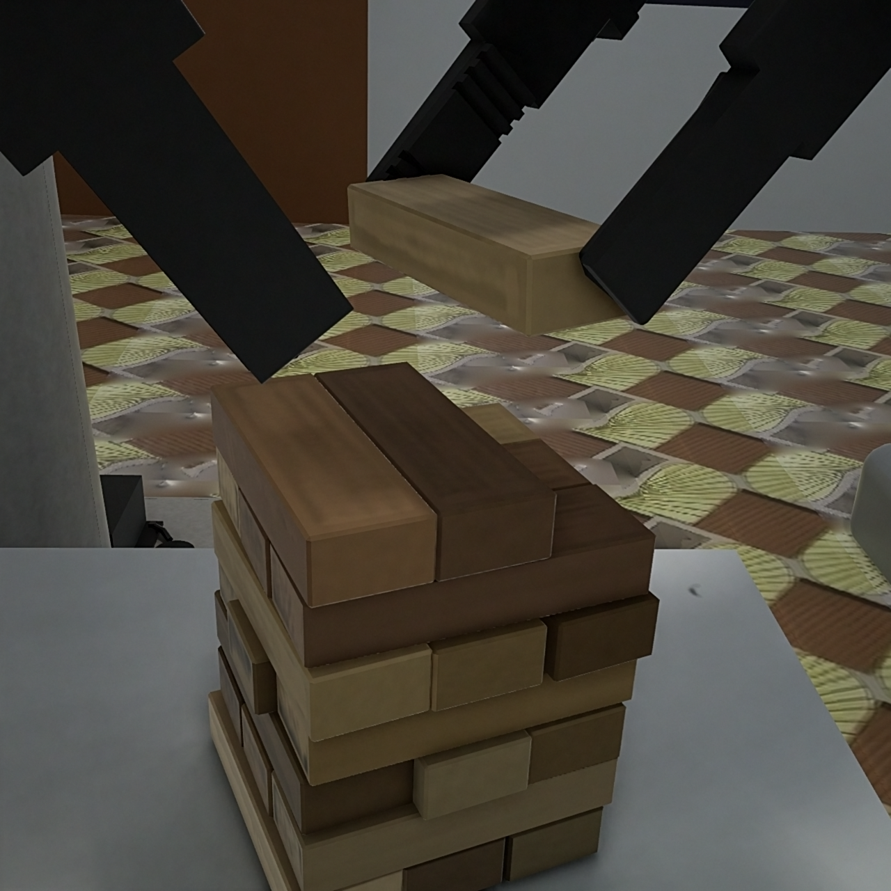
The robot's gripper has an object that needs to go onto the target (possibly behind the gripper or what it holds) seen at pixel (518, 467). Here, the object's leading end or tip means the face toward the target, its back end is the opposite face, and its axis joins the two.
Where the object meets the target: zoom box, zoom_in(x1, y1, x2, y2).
zoom_in(180, 90, 700, 610)
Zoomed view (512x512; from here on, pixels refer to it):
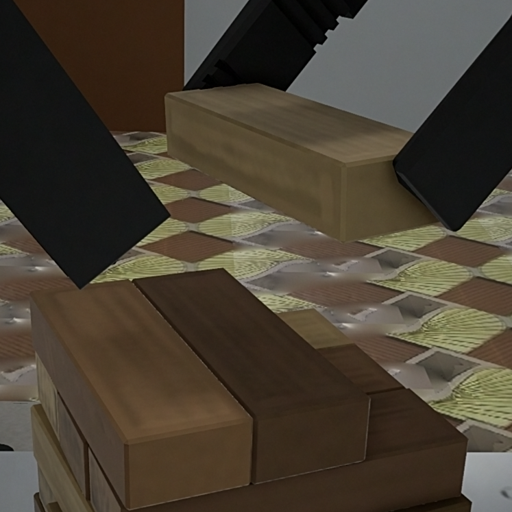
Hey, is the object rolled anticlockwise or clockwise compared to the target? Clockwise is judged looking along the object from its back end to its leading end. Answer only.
Anticlockwise
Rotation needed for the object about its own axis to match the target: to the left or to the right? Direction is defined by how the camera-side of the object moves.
Left
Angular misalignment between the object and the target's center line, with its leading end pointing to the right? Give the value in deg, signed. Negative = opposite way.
2.8
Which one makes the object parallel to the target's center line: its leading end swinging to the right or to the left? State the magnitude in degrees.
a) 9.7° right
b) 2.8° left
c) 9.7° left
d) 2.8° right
b
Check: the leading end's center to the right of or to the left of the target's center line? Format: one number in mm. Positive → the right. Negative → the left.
-10.0
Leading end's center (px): (293, 185)
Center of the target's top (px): (333, 372)
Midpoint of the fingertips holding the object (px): (303, 148)
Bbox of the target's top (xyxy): [260, 342, 409, 405]
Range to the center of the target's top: 21.4 cm
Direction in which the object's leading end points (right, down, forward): [0.01, 0.91, 0.42]
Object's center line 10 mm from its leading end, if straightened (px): (296, 133)
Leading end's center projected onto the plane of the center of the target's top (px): (284, 374)
